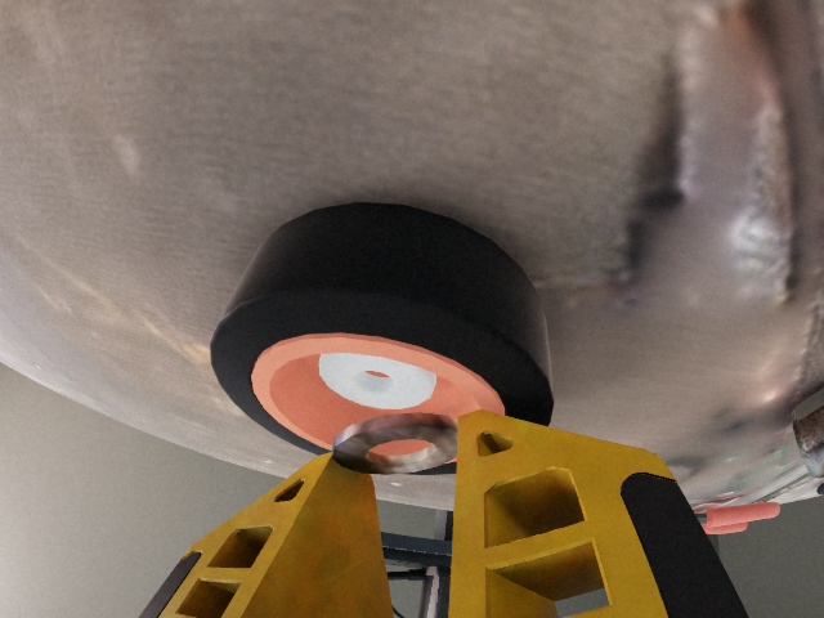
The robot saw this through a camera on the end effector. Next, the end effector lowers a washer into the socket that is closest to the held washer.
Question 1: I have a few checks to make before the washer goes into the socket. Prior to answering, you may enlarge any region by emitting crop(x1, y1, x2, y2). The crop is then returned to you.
crop(170, 178, 610, 618)
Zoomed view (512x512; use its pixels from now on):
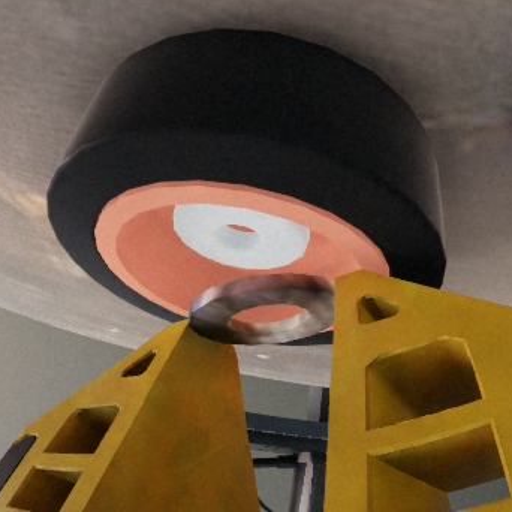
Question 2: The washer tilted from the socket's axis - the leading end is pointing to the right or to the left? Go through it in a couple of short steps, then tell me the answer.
Leading end at x=267, y=308
10 mm back along its center line: x=274, y=366
If it were straight, that would be at x=259, y=366
The difference has a component of 15.0 px to the right
At about 6.47 px/mm, that's 15.0 / 6.47 = 2.3 mm
Its rear end leans asin(2.3 / 10) = 13° that way, so its leading end points to the left
Answer: left
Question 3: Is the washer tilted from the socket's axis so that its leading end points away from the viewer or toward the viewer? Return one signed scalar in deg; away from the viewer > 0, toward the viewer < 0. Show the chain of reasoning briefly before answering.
Leading end at x=267, y=308
10 mm back along its center line: x=274, y=366
If it were straight, that would be at x=259, y=366
The difference has a component of 0.5 px toward the viewer
At about 1.58 px/mm, that's 0.5 / 1.58 = 0.3 mm
Its rear end leans asin(0.3 / 10) = 2° that way, so its leading end points away from the viewer
Answer: 2
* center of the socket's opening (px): x=237, y=281
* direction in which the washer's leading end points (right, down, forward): [-0.12, -0.75, 0.65]
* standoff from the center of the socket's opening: 4.1 mm
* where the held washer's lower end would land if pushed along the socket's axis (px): x=270, y=286
